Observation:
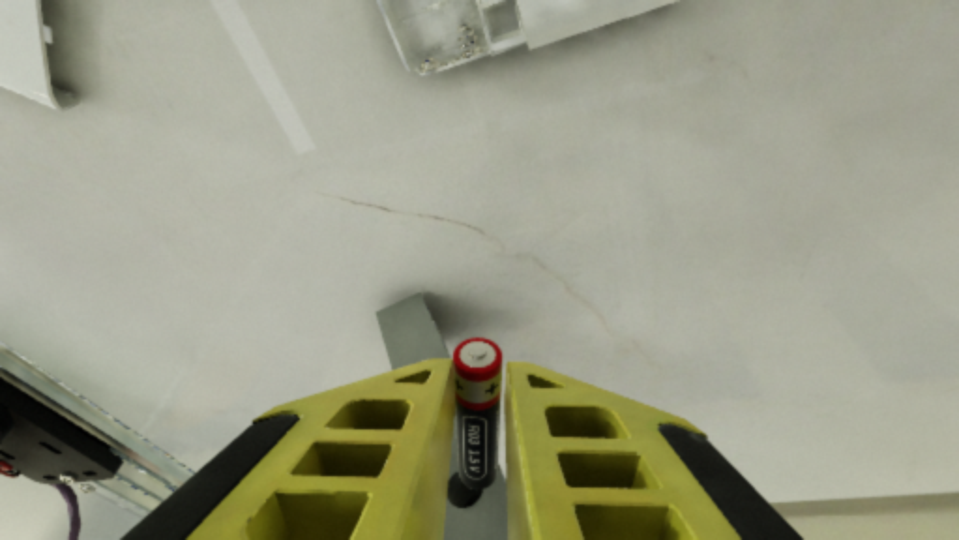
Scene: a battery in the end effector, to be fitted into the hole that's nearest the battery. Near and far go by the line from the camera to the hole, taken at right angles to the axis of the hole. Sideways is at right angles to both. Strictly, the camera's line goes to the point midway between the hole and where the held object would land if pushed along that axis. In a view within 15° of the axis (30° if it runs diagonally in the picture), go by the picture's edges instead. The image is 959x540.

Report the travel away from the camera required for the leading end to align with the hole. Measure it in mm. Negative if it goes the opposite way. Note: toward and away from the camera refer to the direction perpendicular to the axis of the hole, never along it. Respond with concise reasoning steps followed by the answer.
Leading end at (478, 472), hole at (464, 487)
Gap along the axis ≈ 15.8 mm
Pushed straight in, it lands at (492, 497)
Its miss has a component of 24.4 px toward the camera
Scale that way ≈ 3.37 px/mm
Offset = 24.4 / 3.37 = 7.2 mm
=> +7.2

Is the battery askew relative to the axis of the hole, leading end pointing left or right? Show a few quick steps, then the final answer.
Leading end at (478, 472)
30 mm back along its center line: (477, 397)
If it were straight, that would be at (443, 409)
The difference has a component of 36.0 px right
At about 4.64 px/mm, that's 36.0 / 4.64 = 7.8 mm
Its tail end leans asin(7.8 / 30) = 15° that way, so its leading end points left
=> left
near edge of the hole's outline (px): (474, 504)
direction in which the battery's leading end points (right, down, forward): [0.00, 0.81, 0.58]
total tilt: 15 degrees
